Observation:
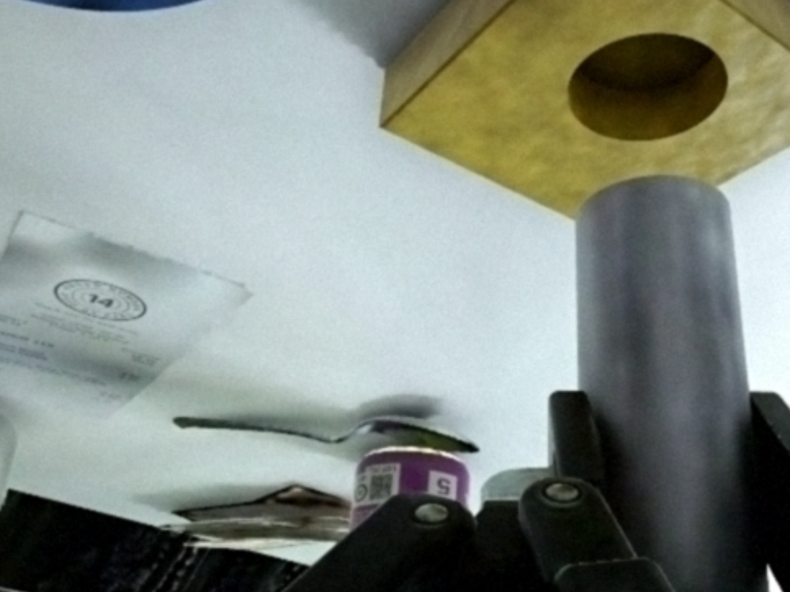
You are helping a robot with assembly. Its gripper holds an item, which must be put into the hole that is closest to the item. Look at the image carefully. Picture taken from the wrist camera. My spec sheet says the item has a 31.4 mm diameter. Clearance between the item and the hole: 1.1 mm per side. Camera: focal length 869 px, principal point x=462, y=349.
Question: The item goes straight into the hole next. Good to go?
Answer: No. Shift the item 6.2 mm nearer to the camera. Then slide it straight in.

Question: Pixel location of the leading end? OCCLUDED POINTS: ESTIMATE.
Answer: x=651, y=219

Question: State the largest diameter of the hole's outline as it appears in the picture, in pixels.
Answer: 162 px

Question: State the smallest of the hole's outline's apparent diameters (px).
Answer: 106 px

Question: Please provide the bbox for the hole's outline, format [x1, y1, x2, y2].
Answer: [567, 33, 727, 140]

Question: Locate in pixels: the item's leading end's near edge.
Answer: x=649, y=175

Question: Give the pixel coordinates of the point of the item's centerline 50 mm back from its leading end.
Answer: x=665, y=451

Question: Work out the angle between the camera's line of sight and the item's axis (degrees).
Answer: 58°

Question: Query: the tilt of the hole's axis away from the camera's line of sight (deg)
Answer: 49°

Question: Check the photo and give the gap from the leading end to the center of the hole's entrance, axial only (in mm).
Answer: 28.4 mm

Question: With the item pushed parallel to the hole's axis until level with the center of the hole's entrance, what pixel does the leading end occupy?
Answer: x=646, y=110
